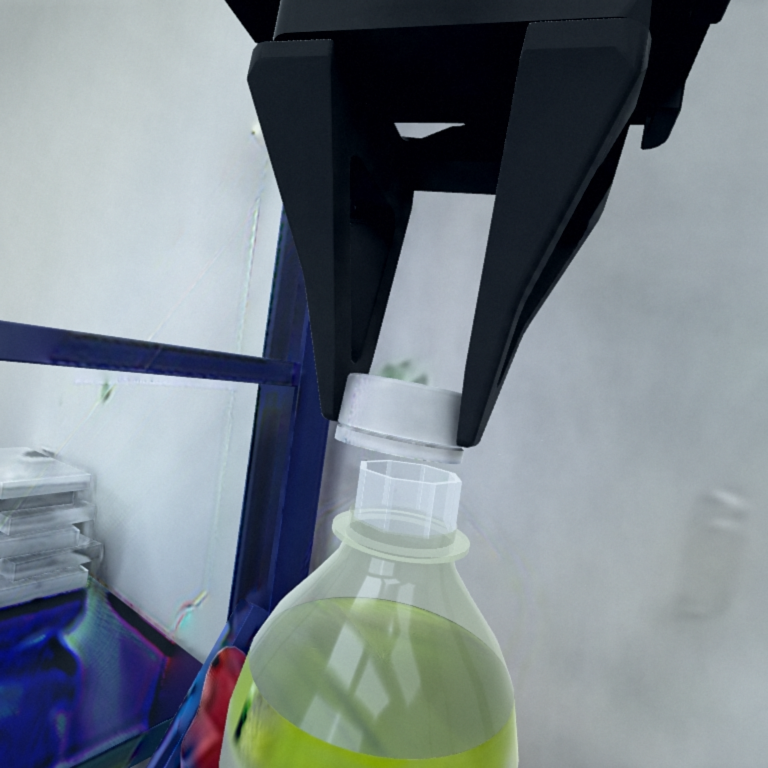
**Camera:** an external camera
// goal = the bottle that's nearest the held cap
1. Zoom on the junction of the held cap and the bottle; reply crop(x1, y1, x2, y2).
crop(330, 290, 550, 510)
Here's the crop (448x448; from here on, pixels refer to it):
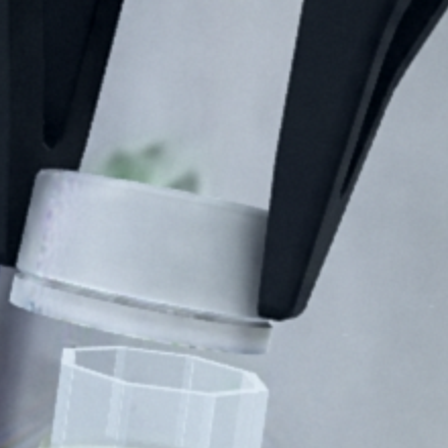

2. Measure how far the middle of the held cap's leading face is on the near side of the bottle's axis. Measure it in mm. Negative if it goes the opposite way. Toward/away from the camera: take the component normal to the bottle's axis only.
-4.1

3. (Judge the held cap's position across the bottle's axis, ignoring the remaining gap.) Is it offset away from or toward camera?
Away

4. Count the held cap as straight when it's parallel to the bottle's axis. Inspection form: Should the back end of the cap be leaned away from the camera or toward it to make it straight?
The back end should be leaned 3° toward the camera.

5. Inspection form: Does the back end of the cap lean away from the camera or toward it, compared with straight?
The back end leans 3° away from the camera.

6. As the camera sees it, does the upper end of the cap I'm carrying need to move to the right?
No
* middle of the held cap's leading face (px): (138, 324)
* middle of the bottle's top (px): (161, 368)
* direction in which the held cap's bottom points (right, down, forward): [-0.19, 0.98, -0.03]
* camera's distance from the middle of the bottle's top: 12.0 cm
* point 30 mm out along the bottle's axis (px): (196, 107)
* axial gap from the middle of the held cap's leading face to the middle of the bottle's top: 4.0 mm
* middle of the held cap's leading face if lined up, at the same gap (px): (166, 333)
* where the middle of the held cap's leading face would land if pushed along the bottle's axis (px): (133, 358)
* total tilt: 5°
